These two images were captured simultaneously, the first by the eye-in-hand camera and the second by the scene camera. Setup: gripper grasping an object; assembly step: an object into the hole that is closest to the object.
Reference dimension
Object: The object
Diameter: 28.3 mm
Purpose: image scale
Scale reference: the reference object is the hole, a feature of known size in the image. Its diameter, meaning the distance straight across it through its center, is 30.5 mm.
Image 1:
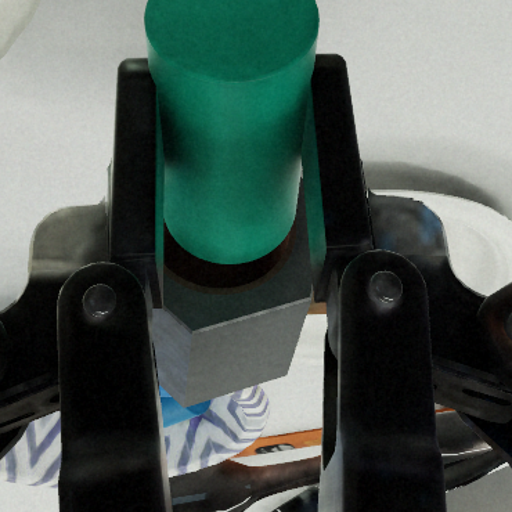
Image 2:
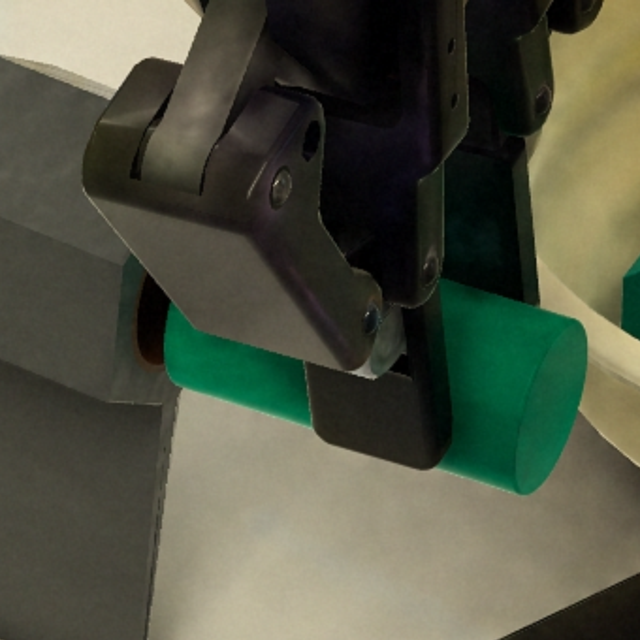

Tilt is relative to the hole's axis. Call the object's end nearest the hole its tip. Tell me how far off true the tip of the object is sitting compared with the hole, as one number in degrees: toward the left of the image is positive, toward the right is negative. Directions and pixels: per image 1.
-4.0°
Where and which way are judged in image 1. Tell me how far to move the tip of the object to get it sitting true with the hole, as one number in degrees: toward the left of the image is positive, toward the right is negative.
4.0°
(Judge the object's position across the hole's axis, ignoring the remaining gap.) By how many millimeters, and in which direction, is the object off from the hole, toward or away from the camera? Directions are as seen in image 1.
2.3 mm away from the camera
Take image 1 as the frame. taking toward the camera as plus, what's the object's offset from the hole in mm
-2.3 mm
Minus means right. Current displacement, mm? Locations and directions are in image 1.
-1.6 mm
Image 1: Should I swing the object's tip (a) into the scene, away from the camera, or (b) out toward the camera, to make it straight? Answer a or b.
b
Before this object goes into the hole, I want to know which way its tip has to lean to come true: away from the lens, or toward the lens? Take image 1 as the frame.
Toward the lens
